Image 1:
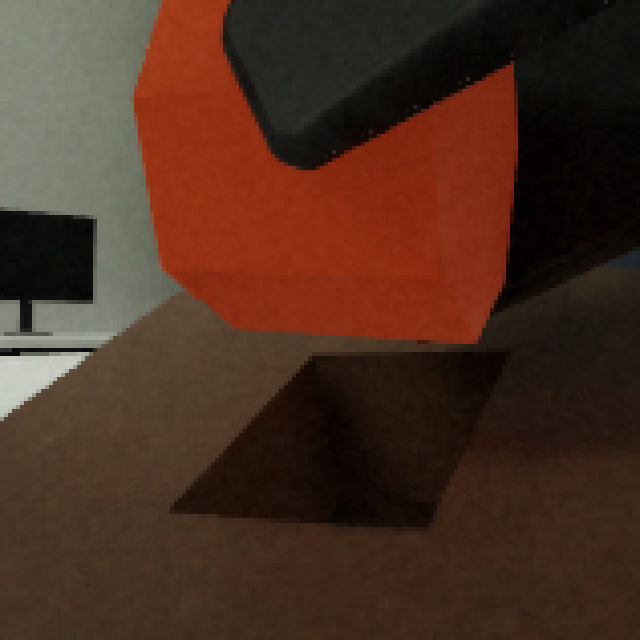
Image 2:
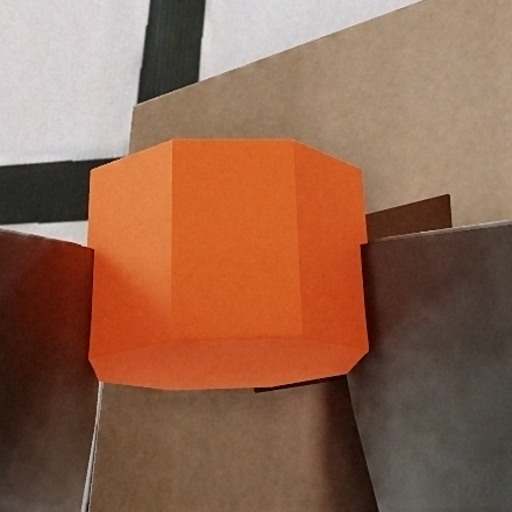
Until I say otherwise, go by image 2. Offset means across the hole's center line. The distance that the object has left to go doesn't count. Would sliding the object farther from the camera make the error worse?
No
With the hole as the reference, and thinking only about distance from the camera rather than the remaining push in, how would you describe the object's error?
Closer to the camera than the target
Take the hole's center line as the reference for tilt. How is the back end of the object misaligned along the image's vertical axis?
Tilted down
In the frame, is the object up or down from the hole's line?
It's down from the line in the frame.
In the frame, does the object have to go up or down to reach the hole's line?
It has to go up in the frame.
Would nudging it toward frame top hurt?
No
